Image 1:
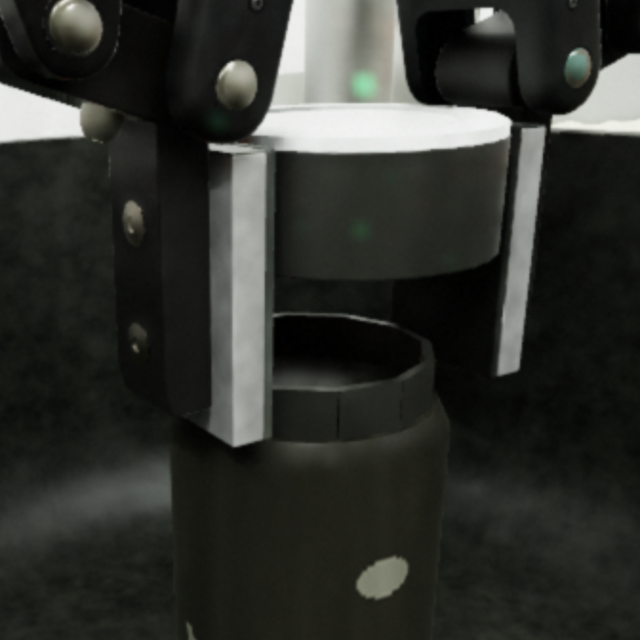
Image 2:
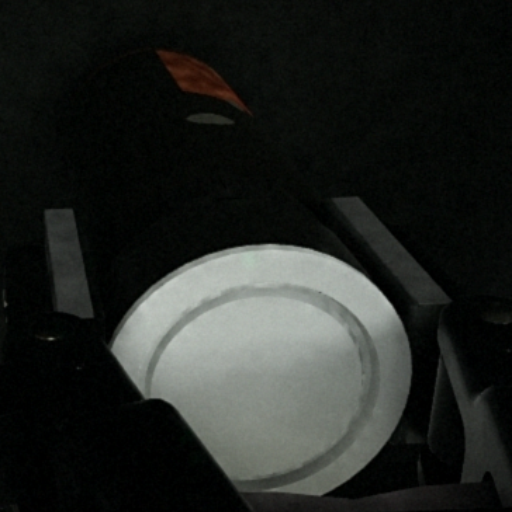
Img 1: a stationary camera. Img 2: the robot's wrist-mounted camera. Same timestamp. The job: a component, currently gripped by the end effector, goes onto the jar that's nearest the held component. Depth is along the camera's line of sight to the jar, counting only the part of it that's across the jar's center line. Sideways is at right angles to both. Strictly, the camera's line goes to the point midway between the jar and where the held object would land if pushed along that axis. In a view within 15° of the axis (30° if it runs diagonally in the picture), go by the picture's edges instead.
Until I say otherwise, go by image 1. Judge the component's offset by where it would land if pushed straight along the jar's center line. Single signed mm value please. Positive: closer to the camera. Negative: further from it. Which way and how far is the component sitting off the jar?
-1.1
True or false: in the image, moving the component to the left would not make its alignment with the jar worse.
True
